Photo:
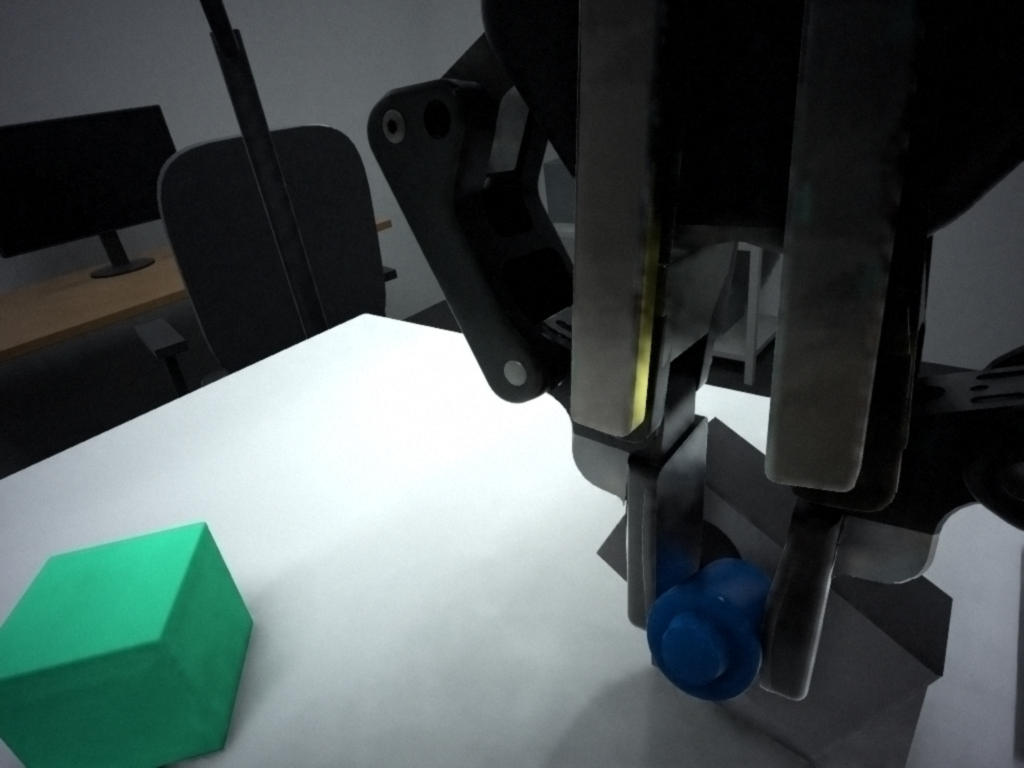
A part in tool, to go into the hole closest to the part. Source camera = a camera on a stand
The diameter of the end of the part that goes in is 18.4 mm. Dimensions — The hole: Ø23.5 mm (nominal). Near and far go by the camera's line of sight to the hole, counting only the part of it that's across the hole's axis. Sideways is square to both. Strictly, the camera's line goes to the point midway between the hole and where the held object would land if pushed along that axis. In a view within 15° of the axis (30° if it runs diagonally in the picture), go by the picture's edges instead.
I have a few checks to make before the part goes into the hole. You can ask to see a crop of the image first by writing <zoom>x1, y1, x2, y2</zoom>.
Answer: <zoom>570, 388, 950, 768</zoom>
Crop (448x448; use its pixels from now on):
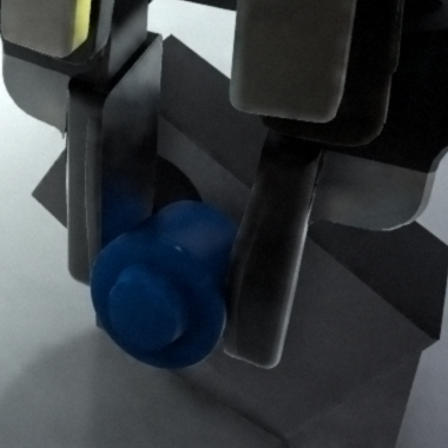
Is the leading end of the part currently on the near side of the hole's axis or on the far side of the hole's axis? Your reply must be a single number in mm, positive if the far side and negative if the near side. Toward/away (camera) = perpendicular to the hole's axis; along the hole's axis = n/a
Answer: -5.9
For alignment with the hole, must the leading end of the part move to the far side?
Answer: Yes
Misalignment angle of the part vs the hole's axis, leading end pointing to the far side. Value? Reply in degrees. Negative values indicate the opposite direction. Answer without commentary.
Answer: 13
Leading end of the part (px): x=196, y=249
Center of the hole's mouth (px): x=143, y=206
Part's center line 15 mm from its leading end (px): x=170, y=280
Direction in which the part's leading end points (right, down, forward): [0.57, -0.02, 0.82]
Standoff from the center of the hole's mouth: 7.9 mm
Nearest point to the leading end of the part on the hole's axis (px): x=126, y=226
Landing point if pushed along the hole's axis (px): x=211, y=226
